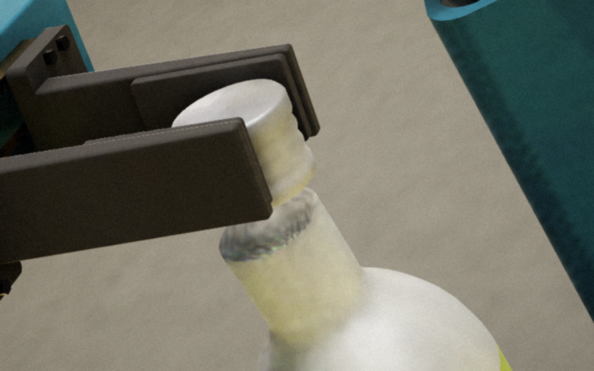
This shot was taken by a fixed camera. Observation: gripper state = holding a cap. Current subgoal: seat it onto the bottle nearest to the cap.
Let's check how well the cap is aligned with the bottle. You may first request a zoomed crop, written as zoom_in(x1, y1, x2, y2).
zoom_in(150, 40, 370, 260)
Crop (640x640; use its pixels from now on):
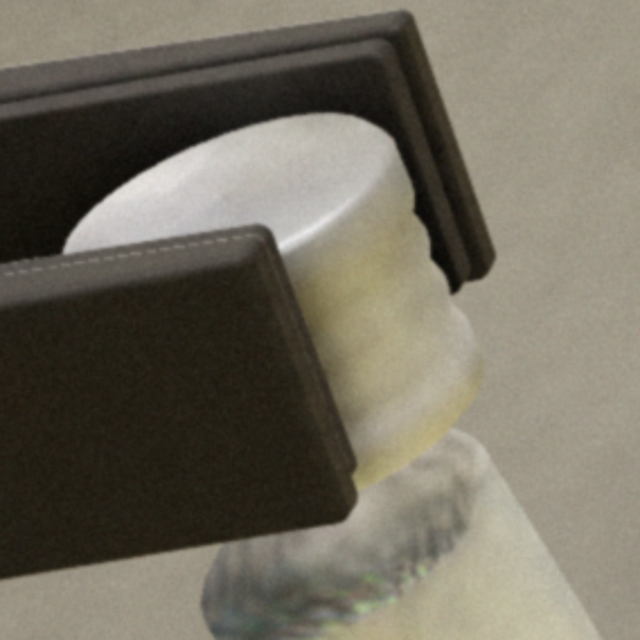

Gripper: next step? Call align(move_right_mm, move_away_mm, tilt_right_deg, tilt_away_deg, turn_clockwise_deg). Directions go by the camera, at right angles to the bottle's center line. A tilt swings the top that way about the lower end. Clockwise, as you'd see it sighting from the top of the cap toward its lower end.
align(-2.9, 1.4, -9, -5, 0)

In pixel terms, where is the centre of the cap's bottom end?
(322, 436)

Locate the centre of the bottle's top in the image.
(345, 536)

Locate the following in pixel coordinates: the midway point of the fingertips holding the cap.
(370, 258)

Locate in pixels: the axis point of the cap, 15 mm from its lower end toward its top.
(254, 277)

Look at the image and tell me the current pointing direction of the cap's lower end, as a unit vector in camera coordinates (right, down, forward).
[0.36, 0.84, 0.40]

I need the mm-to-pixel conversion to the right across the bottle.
12.2

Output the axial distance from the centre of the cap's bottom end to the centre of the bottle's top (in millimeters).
10

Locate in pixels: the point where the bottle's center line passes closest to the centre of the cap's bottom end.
(288, 448)

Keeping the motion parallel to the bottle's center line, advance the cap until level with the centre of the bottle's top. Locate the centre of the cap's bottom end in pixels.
(379, 524)

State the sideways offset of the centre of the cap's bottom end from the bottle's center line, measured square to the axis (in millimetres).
3
